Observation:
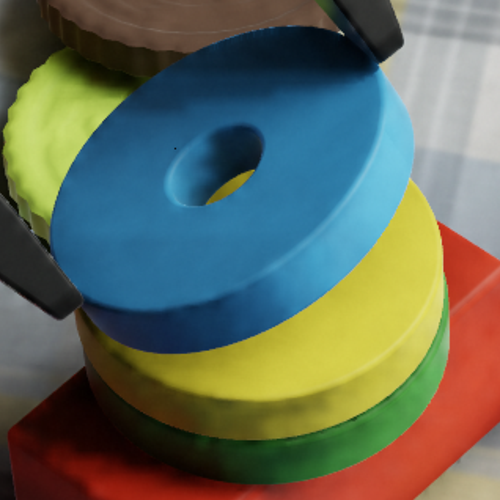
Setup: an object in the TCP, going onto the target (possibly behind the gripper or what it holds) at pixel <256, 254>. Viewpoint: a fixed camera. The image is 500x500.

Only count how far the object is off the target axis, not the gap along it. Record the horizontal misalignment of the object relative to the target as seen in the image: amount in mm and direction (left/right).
1 mm left

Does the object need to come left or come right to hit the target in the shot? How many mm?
Right, 1 mm

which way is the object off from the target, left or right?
left

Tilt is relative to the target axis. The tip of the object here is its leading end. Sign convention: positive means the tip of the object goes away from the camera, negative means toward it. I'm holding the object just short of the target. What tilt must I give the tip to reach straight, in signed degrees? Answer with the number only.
6.4

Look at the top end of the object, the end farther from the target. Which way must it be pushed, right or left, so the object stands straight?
Right

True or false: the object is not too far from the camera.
True
